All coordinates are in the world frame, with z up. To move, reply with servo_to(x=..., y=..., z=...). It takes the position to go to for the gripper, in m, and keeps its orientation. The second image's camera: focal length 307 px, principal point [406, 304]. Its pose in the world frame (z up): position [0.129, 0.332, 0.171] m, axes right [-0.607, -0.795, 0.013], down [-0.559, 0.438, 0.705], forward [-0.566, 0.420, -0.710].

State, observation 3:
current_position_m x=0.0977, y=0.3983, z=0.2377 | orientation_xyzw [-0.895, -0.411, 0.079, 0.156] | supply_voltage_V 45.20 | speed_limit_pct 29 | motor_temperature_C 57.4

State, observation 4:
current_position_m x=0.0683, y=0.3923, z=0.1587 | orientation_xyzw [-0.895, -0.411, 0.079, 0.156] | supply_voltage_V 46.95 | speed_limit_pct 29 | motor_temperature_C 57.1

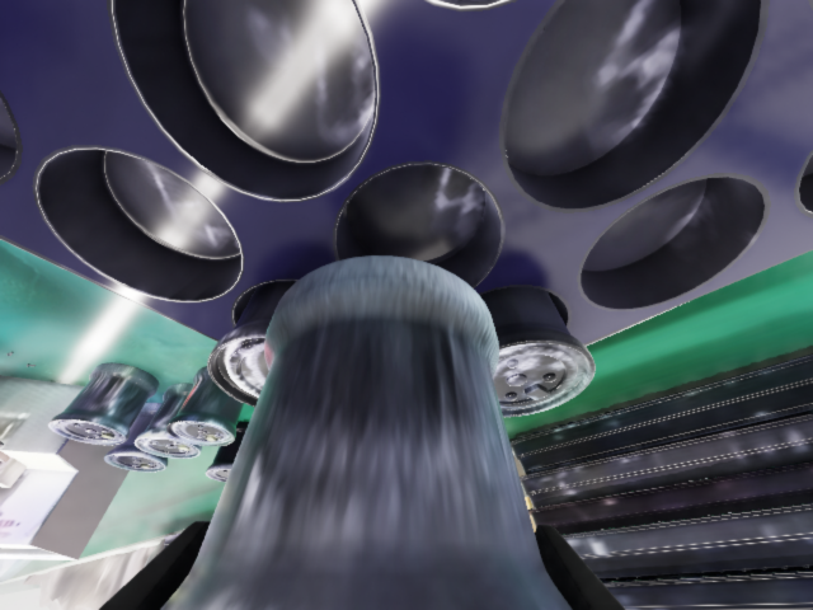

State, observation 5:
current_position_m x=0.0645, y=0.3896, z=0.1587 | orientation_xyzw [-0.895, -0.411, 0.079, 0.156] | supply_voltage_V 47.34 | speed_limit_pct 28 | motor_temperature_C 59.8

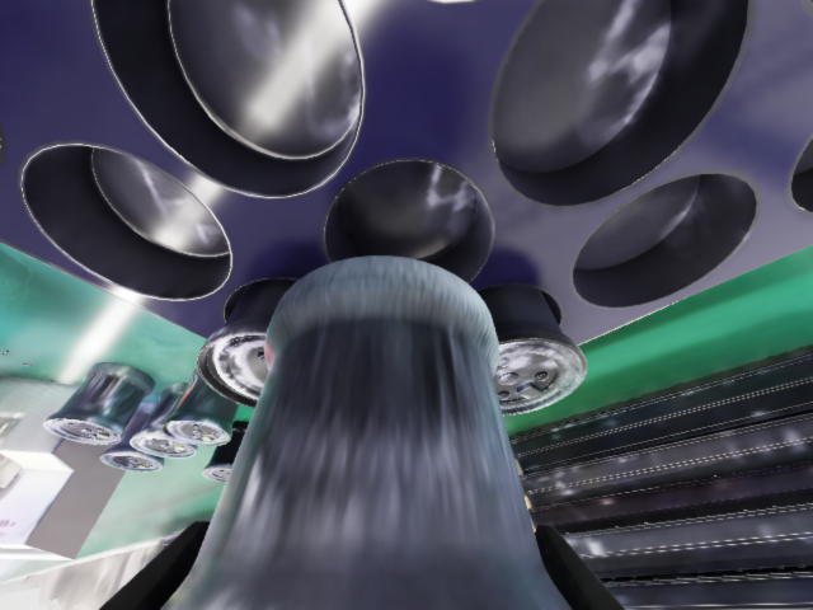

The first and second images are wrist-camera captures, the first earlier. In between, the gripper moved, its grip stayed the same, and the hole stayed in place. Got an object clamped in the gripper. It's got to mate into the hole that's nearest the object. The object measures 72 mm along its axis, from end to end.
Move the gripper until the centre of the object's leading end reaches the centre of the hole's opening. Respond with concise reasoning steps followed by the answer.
Now at x=0.0645, y=0.3896, z=0.1587
Move by x=-0.0025, y=-0.0089, z=-0.0508
x: 0.0645 - 0.0025 = 0.0620
y: 0.3896 - 0.0089 = 0.3807
z: 0.1587 - 0.0508 = 0.1079
Final answer: servo_to(x=0.0620, y=0.3807, z=0.1079)
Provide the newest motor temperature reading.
59.8 C
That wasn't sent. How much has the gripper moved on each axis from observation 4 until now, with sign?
x=-0.0038, y=-0.0027, z=0.0000
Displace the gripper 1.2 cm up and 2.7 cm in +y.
servo_to(x=0.0645, y=0.4166, z=0.1707)
